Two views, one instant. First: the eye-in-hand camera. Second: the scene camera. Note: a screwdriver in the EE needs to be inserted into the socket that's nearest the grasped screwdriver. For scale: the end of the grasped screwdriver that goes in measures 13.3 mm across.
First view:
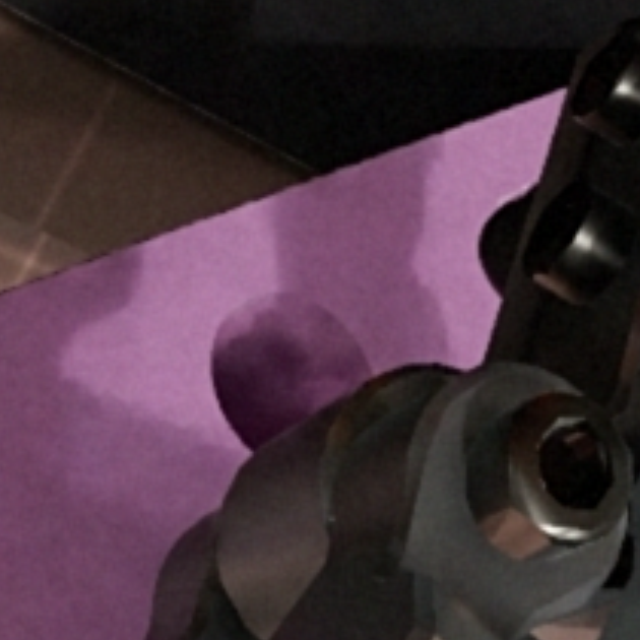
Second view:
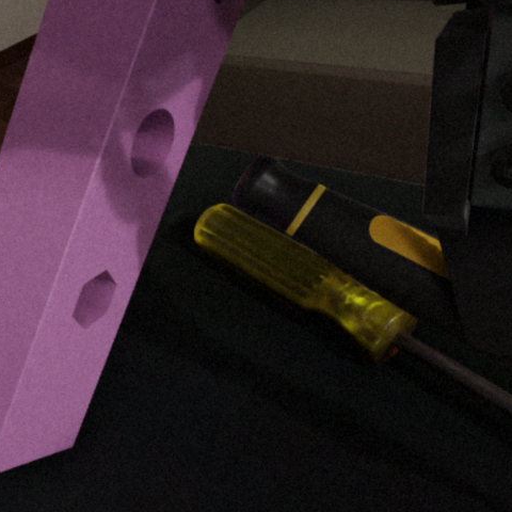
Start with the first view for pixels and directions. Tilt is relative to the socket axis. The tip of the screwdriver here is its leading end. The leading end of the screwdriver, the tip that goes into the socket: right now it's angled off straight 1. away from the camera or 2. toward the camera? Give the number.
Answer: 2
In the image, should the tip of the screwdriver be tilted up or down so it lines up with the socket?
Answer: up
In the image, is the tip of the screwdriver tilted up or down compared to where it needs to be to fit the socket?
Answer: down
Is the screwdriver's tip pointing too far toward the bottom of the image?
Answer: Yes
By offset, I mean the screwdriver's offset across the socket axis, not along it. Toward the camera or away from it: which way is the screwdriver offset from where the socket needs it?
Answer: Away
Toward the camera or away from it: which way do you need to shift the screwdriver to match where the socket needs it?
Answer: Toward
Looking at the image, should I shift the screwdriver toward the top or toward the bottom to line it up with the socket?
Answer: Shift it toward the top of the image.
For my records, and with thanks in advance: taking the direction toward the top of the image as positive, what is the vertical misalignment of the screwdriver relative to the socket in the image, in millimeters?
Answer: -3.9 mm
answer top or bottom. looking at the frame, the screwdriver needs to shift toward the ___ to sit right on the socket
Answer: top
